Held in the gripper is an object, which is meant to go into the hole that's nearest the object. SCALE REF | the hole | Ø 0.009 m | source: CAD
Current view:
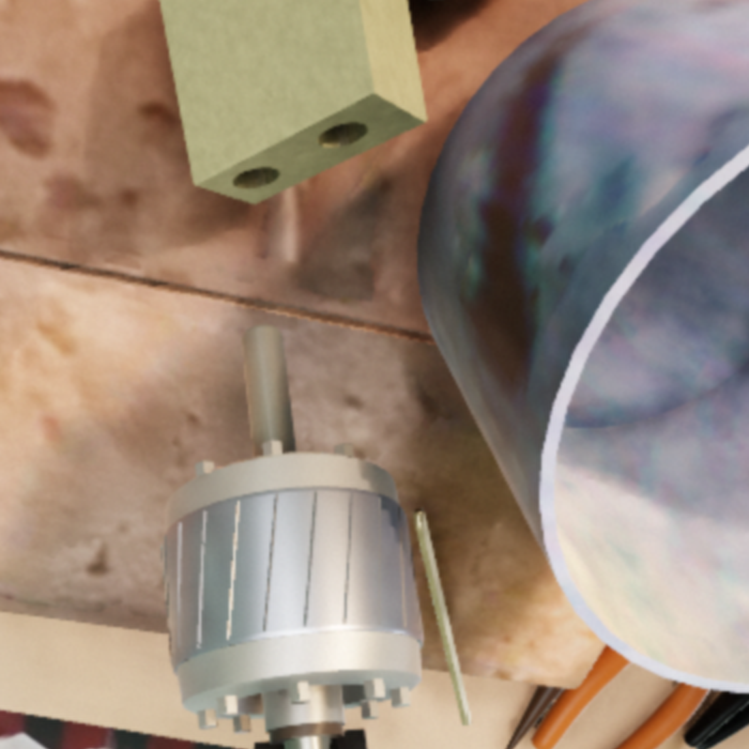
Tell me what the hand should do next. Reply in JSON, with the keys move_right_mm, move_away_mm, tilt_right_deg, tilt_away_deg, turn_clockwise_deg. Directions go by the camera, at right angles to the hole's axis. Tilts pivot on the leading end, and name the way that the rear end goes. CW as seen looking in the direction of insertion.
{"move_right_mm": 4.2, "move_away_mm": 0.2, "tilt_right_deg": 3, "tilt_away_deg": 17, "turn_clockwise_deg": 0}
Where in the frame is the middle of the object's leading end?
(261, 334)
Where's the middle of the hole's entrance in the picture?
(256, 178)
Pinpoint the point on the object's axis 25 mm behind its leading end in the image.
(275, 456)
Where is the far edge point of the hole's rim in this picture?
(257, 187)
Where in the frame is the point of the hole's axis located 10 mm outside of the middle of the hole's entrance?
(265, 232)
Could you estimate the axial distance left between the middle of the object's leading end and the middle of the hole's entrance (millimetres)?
28
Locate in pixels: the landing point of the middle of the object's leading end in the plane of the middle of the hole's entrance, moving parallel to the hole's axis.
(234, 182)
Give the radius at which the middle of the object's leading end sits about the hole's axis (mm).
4
